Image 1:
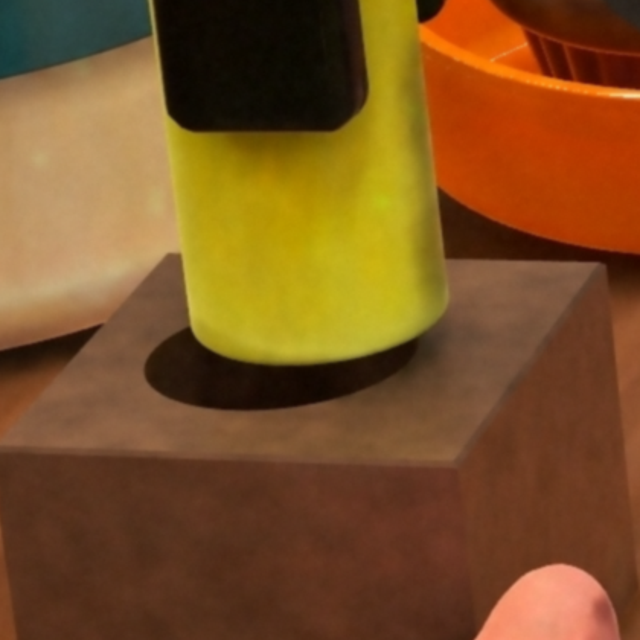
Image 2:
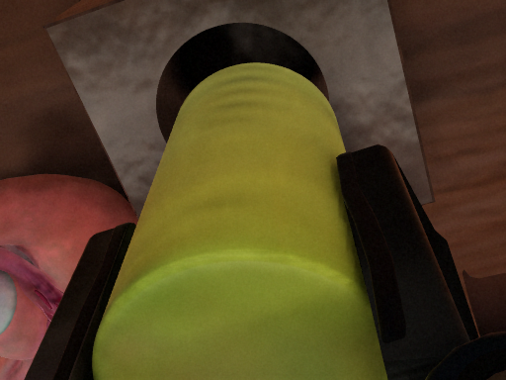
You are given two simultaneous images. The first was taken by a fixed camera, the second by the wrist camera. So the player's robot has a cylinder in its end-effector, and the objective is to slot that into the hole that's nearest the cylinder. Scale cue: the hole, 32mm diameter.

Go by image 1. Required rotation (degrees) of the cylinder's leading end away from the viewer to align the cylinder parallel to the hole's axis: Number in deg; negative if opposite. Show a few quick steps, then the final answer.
Leading end at (320, 316)
20 mm back along its center line: (300, 154)
If it were straight, that would be at (300, 154)
The difference has a component of 0.2 px toward the viewer
At about 3.07 px/mm, that's 0.2 / 3.07 = 0.1 mm
Its back end leans asin(0.1 / 20) = 0° that way
Final answer: 0
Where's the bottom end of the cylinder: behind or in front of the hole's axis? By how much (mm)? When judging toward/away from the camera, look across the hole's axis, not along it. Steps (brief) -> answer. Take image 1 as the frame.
Image 1: leading end at (320, 316), hole at (281, 354)
Image 2: leading end at (256, 142), hole at (242, 110)
Let g be the gap along the axis, d the offset away from image 1's camera, and s the offset to the right in image 1
s ≈ 5.1 mm
In image 1 it looks 3.9 mm out along the axis: 0.93 g + 0.38 d = 3.9
In image 2 it looks 5.5 mm out along the axis: 0.35 g - 0.67 d + 0.65 s = 5.5
Solving: g = 4.6 mm, d = -0.9 mm
Final answer: in front, 0.9 mm
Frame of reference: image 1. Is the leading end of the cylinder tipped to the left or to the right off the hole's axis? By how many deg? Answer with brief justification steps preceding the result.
Leading end at (320, 316)
20 mm back along its center line: (300, 154)
If it were straight, that would be at (300, 154)
The difference has a component of 0.0 px to the right
At about 8.78 px/mm, that's 0.0 / 8.78 = 0.0 mm
Its back end leans asin(0.0 / 20) = 0° that way
Final answer: 0 degrees
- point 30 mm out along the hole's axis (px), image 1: (251, 112)
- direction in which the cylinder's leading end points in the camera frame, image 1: [0.12, 0.92, 0.39]
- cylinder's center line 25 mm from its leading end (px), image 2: (253, 211)
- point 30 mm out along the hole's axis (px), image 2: (235, 185)
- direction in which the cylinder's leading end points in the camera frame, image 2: [0.02, -0.47, 0.88]
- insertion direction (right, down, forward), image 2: [0.02, -0.47, 0.89]
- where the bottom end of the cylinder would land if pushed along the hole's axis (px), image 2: (256, 133)
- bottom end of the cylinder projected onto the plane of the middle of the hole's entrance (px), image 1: (324, 352)
